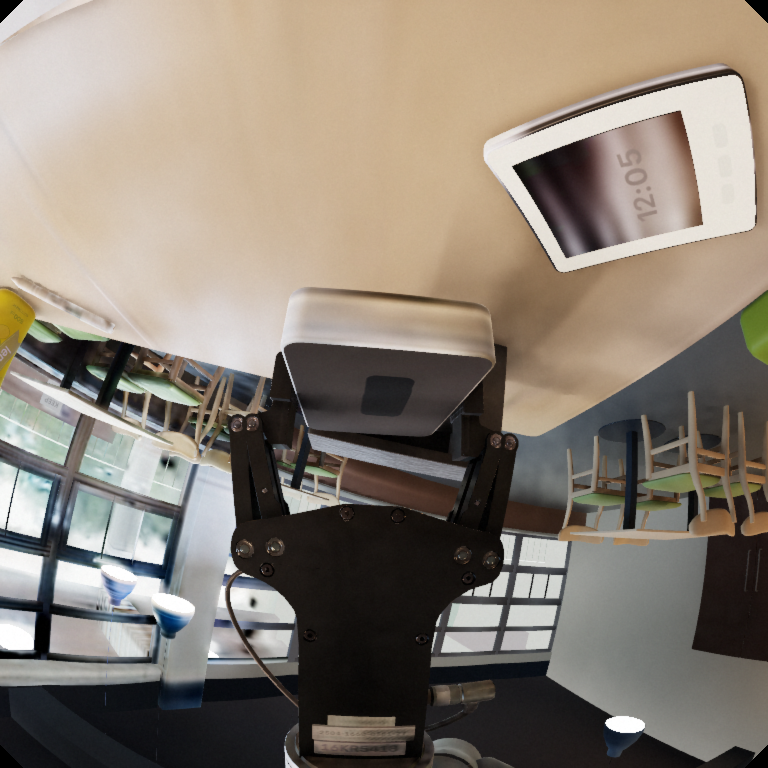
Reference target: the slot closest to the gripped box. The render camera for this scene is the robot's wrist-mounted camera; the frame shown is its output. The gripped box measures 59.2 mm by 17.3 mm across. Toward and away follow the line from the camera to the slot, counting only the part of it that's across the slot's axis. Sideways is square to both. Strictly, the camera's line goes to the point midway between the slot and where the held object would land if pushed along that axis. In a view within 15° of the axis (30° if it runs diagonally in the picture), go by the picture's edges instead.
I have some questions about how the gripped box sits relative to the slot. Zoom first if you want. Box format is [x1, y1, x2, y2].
[140, 190, 490, 540]
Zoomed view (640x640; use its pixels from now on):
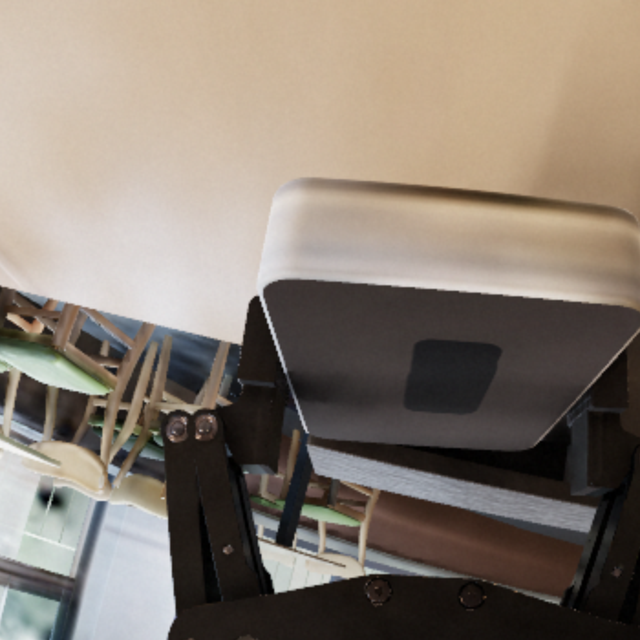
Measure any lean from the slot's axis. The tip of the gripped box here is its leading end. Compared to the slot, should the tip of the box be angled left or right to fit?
Left.
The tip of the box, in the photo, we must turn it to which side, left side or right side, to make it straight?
left
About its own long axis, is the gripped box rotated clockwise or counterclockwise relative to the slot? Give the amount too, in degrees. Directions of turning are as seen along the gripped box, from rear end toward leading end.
Counterclockwise, 9°
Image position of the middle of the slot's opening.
x=491, y=429
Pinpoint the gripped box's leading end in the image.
x=420, y=415
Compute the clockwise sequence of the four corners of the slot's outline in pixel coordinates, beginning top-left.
x=388, y=369, x=603, y=418, x=594, y=488, x=371, y=439
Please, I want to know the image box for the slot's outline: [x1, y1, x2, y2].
[371, 369, 603, 488]
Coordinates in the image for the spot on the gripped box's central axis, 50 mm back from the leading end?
x=439, y=340
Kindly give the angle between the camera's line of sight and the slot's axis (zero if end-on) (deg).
18°
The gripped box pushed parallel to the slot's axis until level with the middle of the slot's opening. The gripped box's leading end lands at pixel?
x=420, y=417
